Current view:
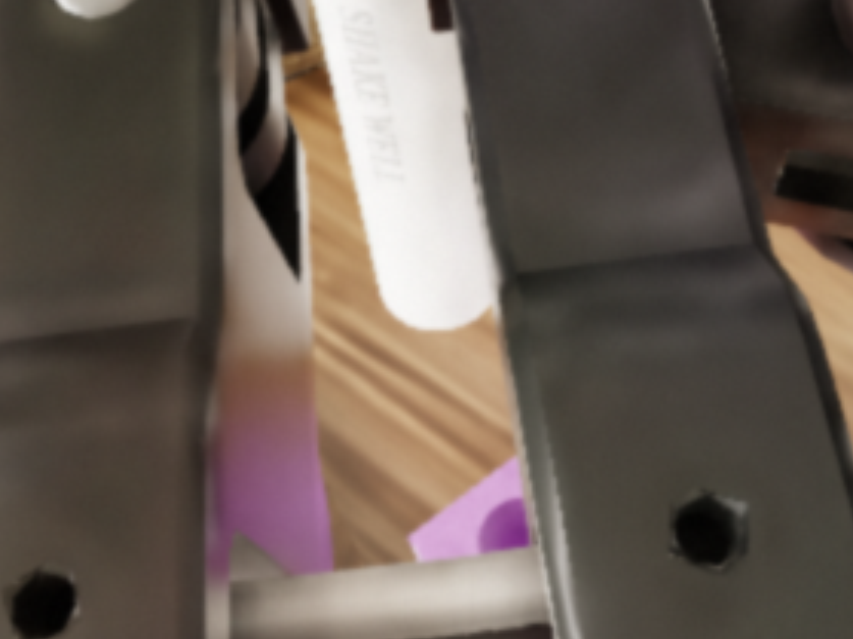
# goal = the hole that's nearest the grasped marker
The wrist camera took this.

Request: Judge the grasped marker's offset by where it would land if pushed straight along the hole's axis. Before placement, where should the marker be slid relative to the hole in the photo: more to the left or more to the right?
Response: It should be slid more to the right.
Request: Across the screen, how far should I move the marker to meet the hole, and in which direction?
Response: 2.9 mm to the right
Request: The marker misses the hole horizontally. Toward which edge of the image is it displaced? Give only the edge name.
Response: left
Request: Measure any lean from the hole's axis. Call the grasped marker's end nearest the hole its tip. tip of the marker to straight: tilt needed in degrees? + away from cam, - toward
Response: +12°
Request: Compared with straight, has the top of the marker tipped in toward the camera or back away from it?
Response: It has tipped 12 degrees back away from the camera.
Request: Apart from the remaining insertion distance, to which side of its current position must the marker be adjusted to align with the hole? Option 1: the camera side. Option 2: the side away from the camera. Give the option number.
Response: 1
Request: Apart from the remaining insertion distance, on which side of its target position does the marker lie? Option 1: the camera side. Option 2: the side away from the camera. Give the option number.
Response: 2
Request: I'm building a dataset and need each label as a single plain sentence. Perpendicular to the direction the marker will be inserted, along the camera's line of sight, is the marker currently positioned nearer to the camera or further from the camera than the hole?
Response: It is positioned further from the camera.
